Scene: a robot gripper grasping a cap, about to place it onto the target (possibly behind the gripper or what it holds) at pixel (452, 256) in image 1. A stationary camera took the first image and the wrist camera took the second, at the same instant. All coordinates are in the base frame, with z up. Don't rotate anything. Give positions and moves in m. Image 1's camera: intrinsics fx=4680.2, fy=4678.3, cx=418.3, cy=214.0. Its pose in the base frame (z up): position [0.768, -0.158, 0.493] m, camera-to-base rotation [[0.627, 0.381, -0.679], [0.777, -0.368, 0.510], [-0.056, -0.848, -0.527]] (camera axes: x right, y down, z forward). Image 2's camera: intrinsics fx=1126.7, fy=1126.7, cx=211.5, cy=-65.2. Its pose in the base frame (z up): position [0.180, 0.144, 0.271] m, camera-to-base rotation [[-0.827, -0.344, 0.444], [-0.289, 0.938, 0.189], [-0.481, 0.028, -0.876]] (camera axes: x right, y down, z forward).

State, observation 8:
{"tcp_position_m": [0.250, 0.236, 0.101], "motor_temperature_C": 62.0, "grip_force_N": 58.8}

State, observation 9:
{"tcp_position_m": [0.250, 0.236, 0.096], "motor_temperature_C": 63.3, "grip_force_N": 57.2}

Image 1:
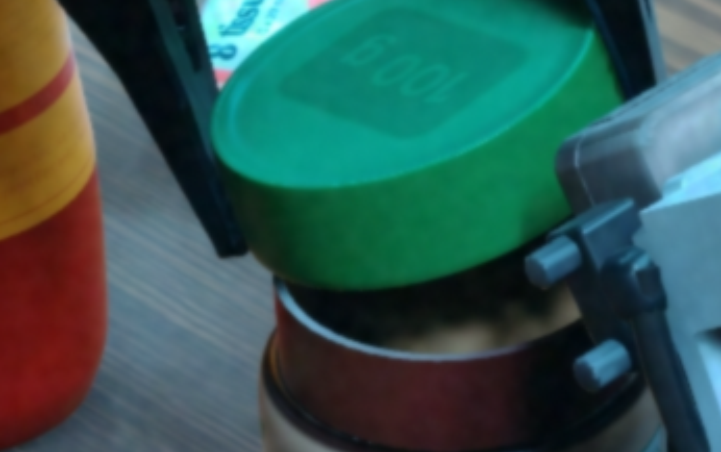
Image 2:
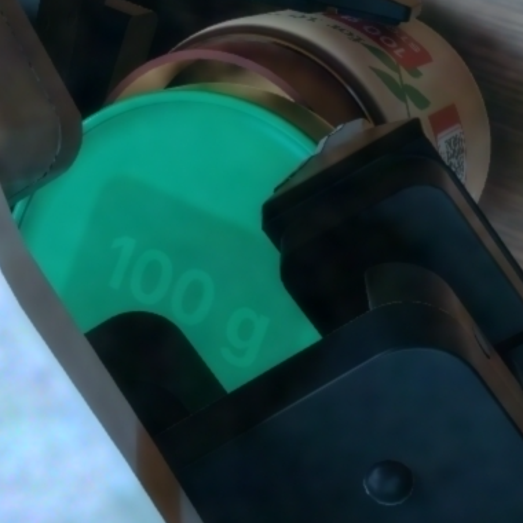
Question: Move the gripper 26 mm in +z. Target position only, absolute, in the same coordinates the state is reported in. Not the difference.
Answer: [0.250, 0.236, 0.122]
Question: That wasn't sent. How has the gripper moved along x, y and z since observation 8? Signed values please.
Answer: [0.000, 0.000, -0.005]
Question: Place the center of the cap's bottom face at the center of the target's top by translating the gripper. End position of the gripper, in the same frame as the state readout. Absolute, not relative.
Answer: [0.260, 0.230, 0.086]
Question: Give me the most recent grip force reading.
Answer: 57.2 N
